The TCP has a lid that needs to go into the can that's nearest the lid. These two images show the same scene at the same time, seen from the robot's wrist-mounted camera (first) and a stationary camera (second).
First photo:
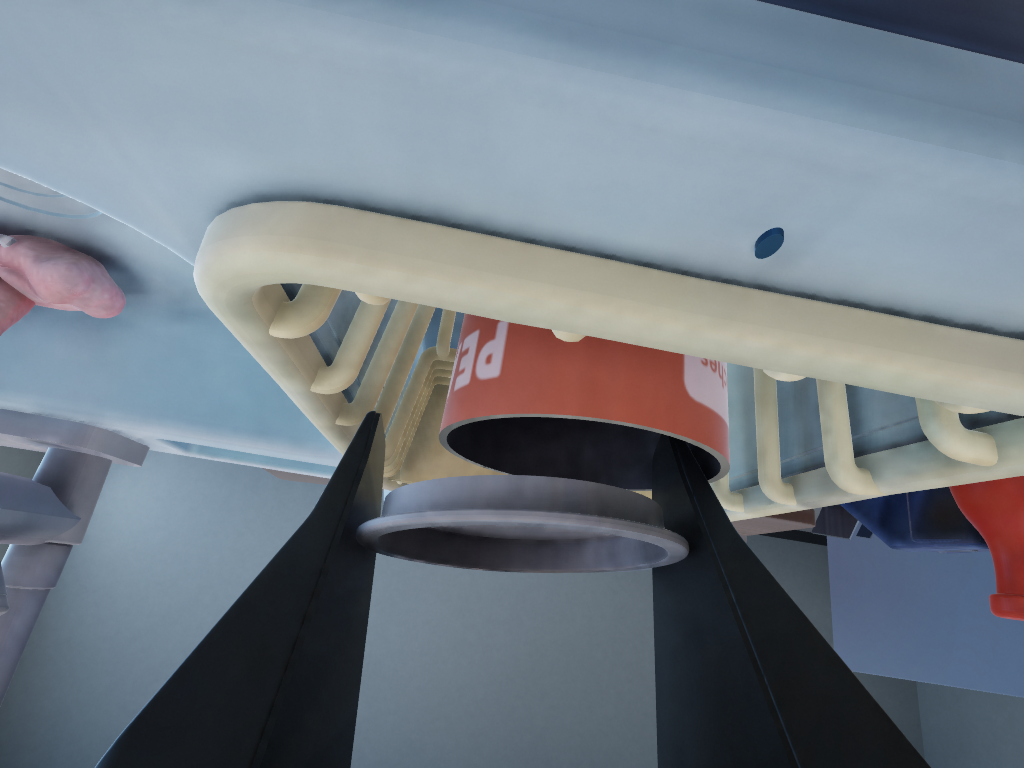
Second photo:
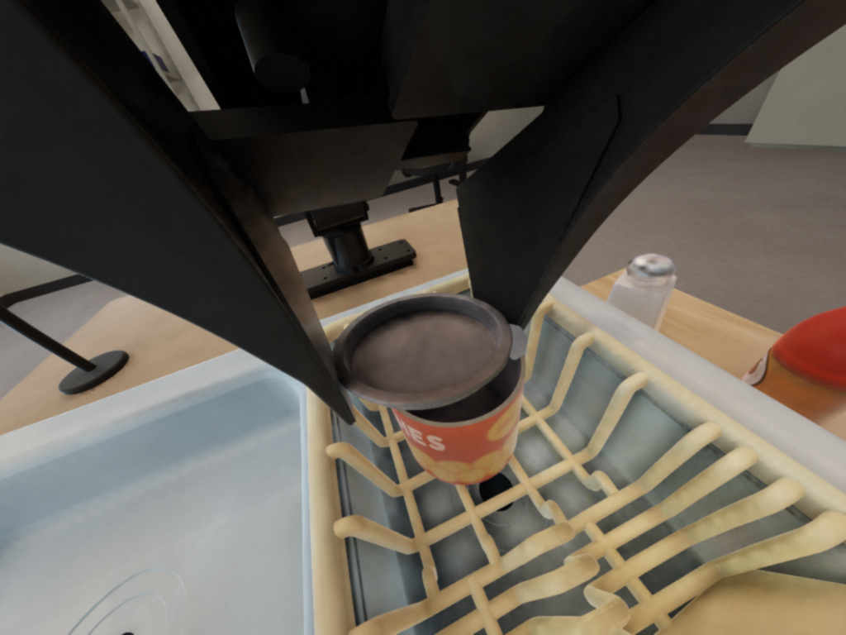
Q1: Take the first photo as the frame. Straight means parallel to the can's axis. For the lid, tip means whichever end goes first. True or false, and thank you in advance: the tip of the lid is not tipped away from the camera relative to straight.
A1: False

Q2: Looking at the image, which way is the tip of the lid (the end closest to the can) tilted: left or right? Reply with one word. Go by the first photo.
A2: left

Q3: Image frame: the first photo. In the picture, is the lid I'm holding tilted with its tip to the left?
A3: Yes

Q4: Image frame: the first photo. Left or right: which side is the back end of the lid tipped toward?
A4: Right

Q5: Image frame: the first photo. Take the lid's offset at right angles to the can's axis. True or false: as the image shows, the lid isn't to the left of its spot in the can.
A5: False

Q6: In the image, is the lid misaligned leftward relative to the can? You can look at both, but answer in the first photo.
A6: Yes

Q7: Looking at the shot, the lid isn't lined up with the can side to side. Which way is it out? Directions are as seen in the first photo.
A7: Left
